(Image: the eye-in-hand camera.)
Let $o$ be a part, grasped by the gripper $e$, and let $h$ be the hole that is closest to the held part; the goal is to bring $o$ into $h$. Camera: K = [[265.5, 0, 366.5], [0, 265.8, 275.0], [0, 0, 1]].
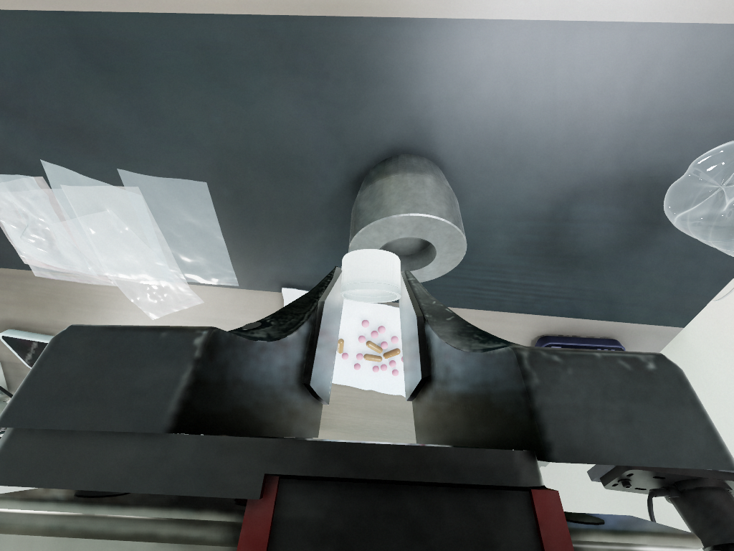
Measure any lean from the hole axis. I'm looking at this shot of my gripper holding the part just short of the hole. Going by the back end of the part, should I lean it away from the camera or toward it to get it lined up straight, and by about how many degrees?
Toward the camera, 14°
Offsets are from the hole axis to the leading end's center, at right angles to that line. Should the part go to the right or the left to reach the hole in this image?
The right
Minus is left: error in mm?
-19.3 mm
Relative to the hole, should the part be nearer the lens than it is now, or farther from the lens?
Farther
